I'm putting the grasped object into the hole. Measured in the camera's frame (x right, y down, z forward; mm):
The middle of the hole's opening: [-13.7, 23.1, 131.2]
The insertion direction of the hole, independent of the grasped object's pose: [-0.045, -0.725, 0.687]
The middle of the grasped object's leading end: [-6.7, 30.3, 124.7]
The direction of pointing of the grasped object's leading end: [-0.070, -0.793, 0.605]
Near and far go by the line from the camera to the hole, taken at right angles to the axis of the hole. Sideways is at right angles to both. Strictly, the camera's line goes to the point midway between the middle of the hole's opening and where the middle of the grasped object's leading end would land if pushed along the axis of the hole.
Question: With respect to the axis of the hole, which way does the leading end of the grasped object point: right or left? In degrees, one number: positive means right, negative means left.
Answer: -2

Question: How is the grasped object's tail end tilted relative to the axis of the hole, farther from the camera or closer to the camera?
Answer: farther

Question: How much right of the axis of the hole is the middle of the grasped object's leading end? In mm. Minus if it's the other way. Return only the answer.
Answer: 6.6
